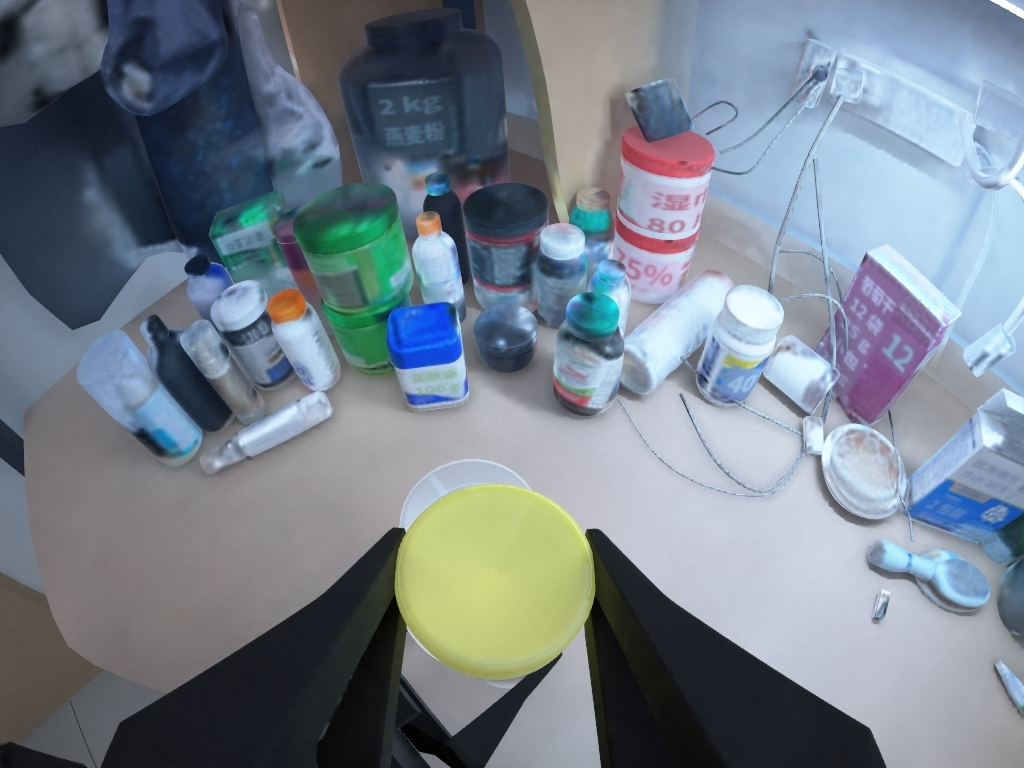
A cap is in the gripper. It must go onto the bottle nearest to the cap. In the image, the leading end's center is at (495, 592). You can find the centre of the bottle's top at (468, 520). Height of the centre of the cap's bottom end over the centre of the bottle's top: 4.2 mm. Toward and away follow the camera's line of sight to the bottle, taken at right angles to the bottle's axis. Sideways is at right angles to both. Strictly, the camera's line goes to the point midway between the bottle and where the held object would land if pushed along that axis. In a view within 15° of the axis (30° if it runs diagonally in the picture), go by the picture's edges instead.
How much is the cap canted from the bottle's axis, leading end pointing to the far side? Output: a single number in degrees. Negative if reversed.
0

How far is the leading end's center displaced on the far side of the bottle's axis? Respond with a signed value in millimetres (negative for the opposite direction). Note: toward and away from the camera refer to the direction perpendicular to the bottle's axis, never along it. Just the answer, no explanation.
-21.6

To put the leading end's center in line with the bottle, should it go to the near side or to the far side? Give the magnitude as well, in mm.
21.6 mm to the far side

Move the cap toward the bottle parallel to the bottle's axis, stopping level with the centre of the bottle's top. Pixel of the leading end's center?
(496, 596)

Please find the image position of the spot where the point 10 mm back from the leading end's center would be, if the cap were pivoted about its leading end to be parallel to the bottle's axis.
(491, 582)

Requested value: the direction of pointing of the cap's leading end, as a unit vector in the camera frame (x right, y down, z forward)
[-0.03, 0.64, 0.77]

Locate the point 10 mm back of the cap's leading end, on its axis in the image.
(495, 581)

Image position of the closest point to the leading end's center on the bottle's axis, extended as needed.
(466, 514)

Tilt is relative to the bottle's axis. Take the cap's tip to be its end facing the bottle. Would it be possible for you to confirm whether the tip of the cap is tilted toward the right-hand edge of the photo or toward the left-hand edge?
It is tilted toward the left-hand edge.

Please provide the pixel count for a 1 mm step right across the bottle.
3.9
